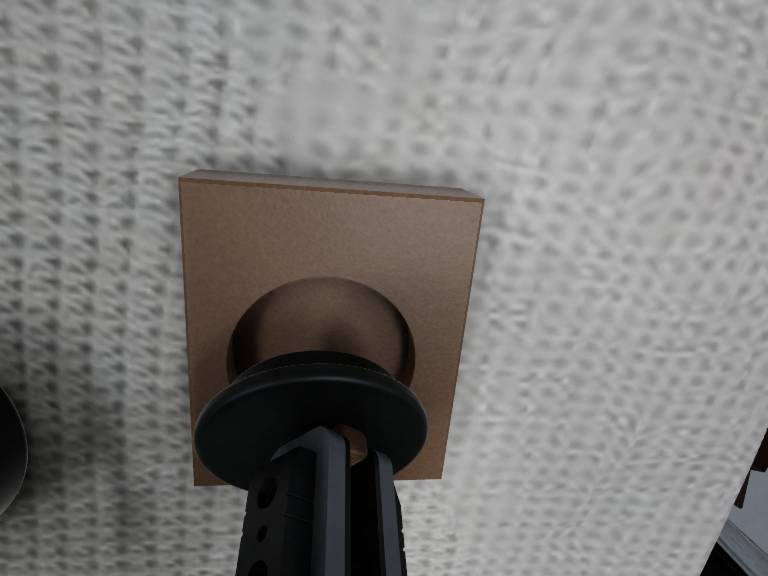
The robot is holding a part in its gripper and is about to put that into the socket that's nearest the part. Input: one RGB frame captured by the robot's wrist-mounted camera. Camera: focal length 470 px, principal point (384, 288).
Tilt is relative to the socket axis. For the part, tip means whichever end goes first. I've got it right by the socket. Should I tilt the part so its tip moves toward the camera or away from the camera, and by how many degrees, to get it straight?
Tip away from the camera, 23°

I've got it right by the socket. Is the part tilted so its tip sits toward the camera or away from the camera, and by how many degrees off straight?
Tip toward the camera, 23°

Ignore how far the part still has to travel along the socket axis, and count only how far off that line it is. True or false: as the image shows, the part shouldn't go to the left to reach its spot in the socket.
True

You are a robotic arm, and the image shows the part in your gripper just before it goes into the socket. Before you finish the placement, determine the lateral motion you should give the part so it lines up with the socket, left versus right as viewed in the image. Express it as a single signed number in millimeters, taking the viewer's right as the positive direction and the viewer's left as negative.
+2.8 mm
